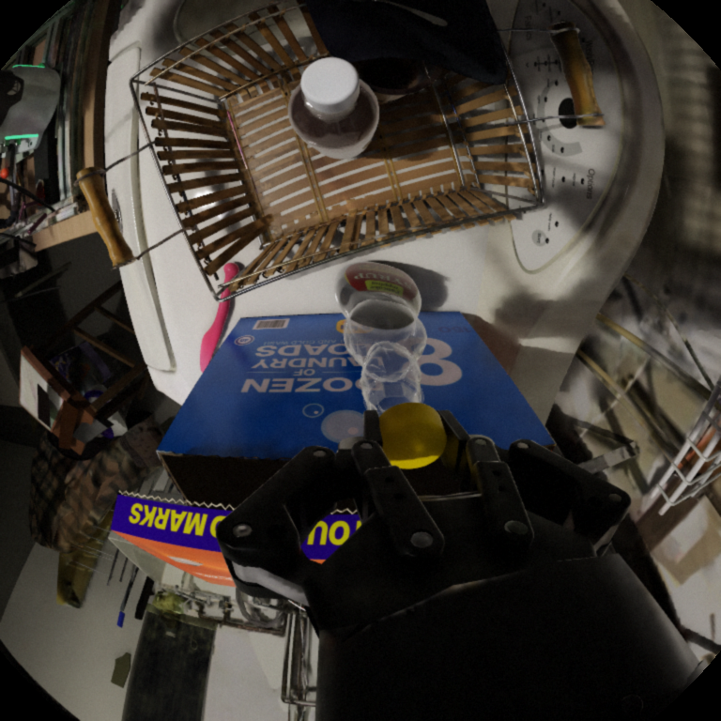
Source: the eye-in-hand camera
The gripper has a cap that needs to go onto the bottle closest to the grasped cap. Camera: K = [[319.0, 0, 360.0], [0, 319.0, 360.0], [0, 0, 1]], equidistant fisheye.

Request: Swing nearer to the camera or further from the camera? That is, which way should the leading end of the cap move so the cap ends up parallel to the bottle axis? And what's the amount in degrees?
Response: 1 deg further

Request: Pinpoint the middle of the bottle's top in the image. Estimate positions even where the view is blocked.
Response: (394, 415)

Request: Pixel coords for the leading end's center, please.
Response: (408, 427)

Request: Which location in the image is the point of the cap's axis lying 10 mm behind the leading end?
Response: (411, 441)

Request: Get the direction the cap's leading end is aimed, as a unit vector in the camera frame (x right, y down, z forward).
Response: [-0.03, -0.53, 0.85]

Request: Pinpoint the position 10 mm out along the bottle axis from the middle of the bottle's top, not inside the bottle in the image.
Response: (396, 428)

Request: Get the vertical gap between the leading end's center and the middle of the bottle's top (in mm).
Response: 11.0

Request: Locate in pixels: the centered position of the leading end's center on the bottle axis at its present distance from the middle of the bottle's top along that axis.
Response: (396, 429)

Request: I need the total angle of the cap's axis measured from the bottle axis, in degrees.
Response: 1
